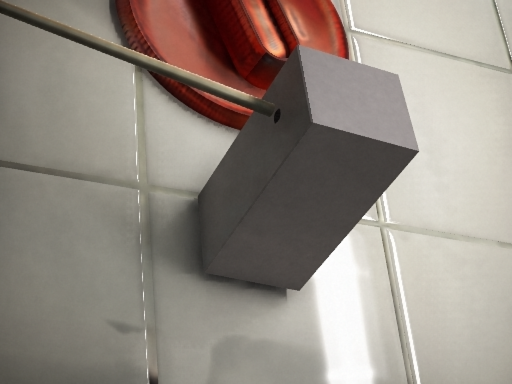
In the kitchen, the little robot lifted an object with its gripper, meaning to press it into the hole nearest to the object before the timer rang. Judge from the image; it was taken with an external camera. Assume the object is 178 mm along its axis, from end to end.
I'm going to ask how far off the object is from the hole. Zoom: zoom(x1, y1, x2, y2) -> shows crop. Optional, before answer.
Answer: zoom(180, 40, 310, 170)
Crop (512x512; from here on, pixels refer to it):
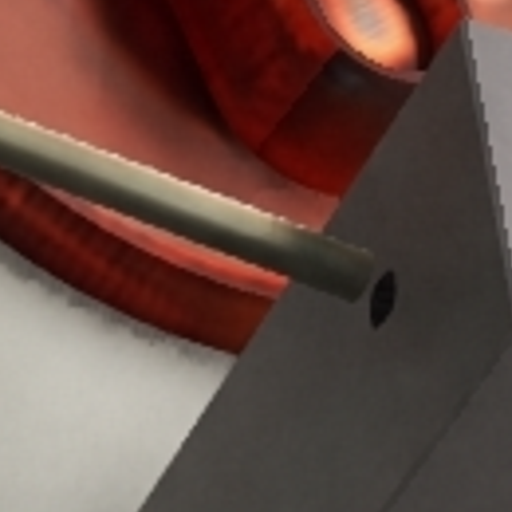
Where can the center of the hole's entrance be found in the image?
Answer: (382, 299)
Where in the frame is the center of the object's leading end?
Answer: (361, 277)
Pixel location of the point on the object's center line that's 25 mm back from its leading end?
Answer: (106, 179)
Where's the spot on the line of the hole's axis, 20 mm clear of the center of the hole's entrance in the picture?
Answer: (180, 244)
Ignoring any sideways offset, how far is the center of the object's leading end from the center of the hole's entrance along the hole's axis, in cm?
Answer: 0.35 cm
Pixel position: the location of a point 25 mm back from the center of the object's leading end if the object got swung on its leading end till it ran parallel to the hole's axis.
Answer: (103, 208)
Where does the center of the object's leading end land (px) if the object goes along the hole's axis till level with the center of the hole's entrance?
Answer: (396, 287)
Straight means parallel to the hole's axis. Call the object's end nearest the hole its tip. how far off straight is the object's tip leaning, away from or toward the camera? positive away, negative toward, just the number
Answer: -3.5°
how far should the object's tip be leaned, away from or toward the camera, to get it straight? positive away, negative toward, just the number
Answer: +3.5°
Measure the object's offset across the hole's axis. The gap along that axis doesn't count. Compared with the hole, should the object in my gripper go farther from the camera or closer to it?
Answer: It should go farther from the camera.
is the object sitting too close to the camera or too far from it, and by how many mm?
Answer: too close to the camera, 2.3 mm
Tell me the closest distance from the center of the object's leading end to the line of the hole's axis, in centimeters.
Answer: 0.27 cm
